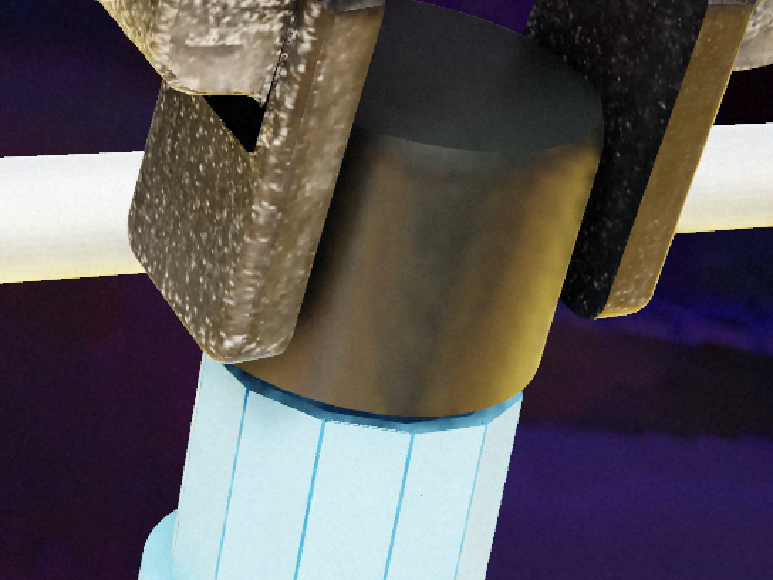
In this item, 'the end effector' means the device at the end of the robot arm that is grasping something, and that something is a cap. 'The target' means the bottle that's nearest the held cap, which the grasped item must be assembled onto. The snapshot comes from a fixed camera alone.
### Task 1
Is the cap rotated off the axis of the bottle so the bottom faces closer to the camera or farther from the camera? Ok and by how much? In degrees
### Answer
farther, 3.9°

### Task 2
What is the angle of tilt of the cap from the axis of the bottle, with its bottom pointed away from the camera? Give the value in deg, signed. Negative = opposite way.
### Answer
3.9

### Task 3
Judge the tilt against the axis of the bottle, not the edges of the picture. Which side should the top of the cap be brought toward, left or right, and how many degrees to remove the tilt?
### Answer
Left, 2.5°

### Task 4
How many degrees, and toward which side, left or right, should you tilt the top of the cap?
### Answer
2.5 degrees, left
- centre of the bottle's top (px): (363, 353)
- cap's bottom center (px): (354, 312)
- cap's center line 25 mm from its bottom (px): (407, 83)
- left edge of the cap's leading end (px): (169, 269)
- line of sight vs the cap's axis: 62.3°
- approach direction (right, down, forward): [-0.15, 0.94, 0.30]
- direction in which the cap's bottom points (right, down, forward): [-0.18, 0.91, 0.37]
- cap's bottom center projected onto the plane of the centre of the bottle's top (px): (348, 346)
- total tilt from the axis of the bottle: 4.6°
